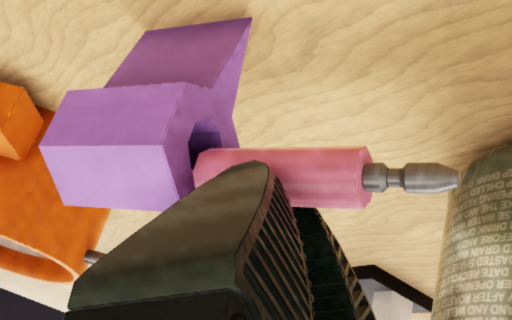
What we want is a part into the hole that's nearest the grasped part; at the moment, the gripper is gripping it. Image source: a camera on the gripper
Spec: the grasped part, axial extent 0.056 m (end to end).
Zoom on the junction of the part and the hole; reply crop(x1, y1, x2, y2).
crop(140, 50, 410, 320)
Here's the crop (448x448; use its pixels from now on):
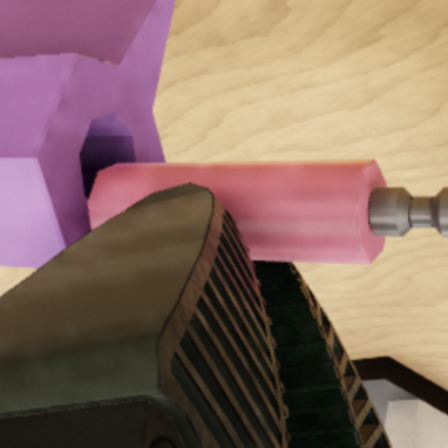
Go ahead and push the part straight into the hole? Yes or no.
No. Shift the part 6.3 mm toward the top of the picture and 1.8 mm away from the viewer. Then push it straight in.
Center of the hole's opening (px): (109, 164)
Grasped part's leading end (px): (112, 208)
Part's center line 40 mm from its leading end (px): (390, 211)
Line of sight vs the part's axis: 57°
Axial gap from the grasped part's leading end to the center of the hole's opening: 1.7 mm
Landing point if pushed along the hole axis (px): (102, 208)
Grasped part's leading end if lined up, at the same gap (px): (119, 164)
